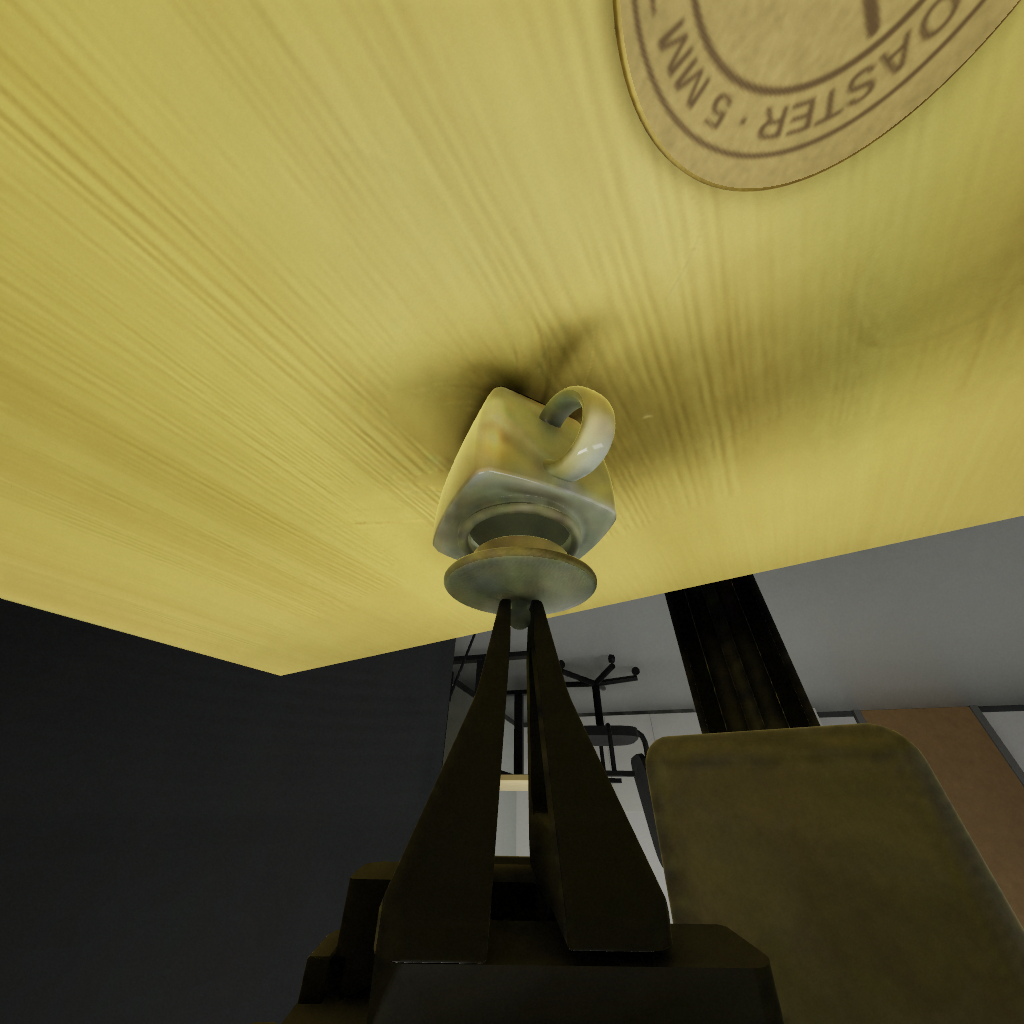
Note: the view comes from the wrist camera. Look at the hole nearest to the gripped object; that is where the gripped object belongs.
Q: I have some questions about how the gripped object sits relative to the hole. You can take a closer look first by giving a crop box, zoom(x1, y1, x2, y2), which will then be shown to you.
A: zoom(410, 470, 600, 660)
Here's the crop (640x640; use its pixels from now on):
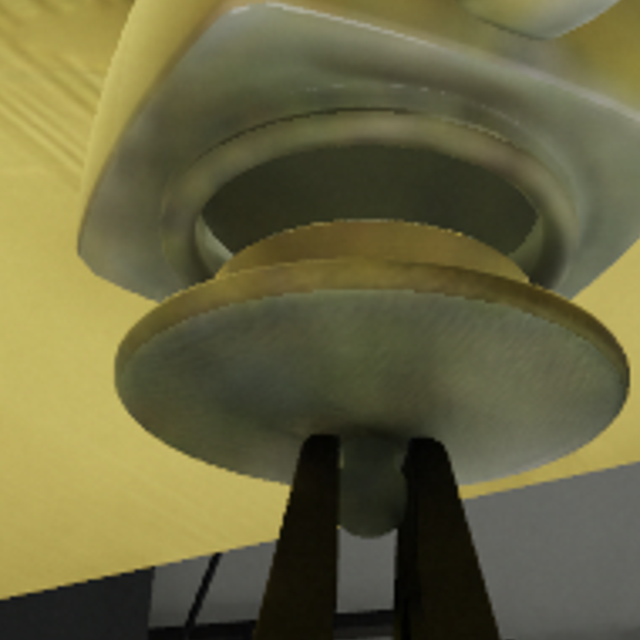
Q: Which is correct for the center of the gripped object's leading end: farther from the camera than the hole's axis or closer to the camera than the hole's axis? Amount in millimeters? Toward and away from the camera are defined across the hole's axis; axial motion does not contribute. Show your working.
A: Leading end at (371, 300), hole at (367, 258)
Gap along the axis ≈ 4.5 mm
Pushed straight in, it lands at (371, 266)
Its miss has a component of 8.4 px farther from the camera
Scale that way ≈ 4.79 px/mm
Offset = 8.4 / 4.79 = 1.8 mm
Answer: farther, 1.8 mm
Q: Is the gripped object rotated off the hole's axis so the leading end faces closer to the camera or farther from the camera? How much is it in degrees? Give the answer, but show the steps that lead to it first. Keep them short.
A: Leading end at (371, 300)
20 mm back along its center line: (369, 470)
If it were straight, that would be at (371, 465)
The difference has a component of 6.1 px farther from the camera
At about 4.09 px/mm, that's 6.1 / 4.09 = 1.5 mm
Its tail end leans asin(1.5 / 20) = 4° that way, so its leading end points closer to the camera
Answer: closer, 4°
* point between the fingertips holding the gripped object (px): (370, 452)
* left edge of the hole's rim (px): (189, 257)
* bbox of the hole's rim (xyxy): [189, 147, 545, 346]
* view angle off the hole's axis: 56°
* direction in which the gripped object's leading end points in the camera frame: [0.02, -0.82, 0.57]
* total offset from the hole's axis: 1.8 mm
